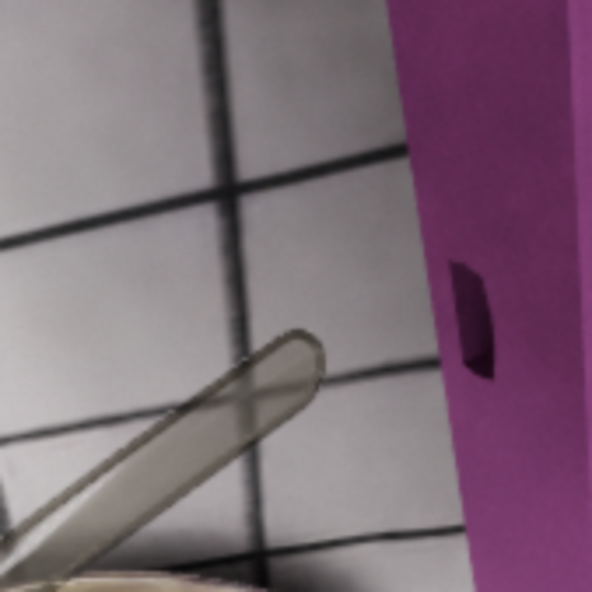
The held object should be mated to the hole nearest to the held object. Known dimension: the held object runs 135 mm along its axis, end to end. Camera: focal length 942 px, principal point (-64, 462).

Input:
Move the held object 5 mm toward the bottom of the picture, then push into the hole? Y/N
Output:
No. Swing the held object's tail end 9 degrees toward the top of the picture and 11 degrees further from the camera, pivoting on its leading end. Then make that move, and guide it straight in.

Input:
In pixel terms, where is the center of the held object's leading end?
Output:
(324, 350)

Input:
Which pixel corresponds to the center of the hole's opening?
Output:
(474, 323)

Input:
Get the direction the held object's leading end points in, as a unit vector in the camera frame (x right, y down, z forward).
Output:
[0.81, -0.56, 0.14]

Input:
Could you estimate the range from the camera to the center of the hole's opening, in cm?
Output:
11.8 cm

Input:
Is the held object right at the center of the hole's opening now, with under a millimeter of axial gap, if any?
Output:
no

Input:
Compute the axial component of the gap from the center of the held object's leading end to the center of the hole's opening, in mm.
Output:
15

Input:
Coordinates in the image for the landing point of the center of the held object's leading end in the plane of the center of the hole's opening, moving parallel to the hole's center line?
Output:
(451, 286)
